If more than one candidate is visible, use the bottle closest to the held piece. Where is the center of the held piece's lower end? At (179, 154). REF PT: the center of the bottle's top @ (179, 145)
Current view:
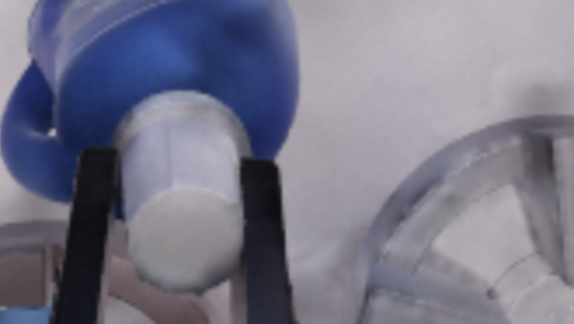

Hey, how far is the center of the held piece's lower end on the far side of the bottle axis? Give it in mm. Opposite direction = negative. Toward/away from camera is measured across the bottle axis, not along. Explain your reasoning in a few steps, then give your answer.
Leading end at (179, 154), bottle at (179, 145)
Gap along the axis ≈ 2.8 mm
Pushed straight on, it lands at (178, 147)
Its miss has a component of 1.7 px farther from the camera
Scale that way ≈ 5.09 px/mm
Offset = 1.7 / 5.09 = 0.3 mm
Answer: 0.3
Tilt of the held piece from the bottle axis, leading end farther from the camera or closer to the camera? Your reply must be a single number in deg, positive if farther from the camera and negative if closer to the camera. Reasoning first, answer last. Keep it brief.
If it were straight, the held piece would be seen about 27° from end-on
It's seen about 32° from end-on
Its back end leans 32 - 27 = 5° farther from the camera, so its leading end points closer to the camera
Answer: -5
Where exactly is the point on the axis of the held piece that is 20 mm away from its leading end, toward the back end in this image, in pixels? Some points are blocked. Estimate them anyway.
(186, 226)
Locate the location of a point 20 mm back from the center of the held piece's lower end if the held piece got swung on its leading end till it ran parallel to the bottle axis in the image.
(188, 216)
